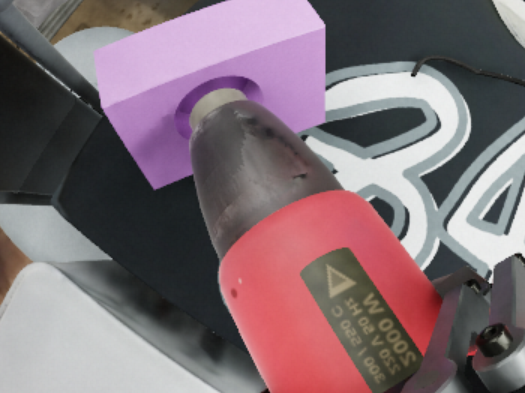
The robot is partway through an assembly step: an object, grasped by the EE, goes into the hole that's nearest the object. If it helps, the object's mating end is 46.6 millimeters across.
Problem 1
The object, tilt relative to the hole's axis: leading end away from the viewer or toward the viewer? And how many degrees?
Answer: 1 degree away

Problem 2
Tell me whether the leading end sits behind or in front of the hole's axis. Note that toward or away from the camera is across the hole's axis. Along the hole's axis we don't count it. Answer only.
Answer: in front

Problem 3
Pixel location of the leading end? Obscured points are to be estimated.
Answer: x=218, y=111

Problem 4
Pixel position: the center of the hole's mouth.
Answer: x=219, y=111

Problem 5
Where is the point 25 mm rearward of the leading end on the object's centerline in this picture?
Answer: x=237, y=146

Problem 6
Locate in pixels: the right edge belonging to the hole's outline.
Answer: x=262, y=93

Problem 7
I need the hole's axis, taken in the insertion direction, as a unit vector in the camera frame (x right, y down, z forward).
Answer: [-0.44, -0.79, 0.43]

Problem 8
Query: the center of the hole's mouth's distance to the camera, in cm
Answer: 25.2 cm

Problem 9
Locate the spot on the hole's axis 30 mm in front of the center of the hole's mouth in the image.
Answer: x=236, y=151

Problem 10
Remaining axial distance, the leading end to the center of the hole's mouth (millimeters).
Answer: 14 mm

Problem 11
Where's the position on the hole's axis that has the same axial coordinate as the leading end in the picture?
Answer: x=227, y=130

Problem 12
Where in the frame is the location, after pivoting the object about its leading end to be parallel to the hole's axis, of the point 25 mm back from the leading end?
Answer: x=233, y=148

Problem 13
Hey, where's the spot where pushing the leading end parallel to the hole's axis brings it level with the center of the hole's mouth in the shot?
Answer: x=210, y=92

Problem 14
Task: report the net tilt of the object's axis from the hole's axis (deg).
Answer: 5
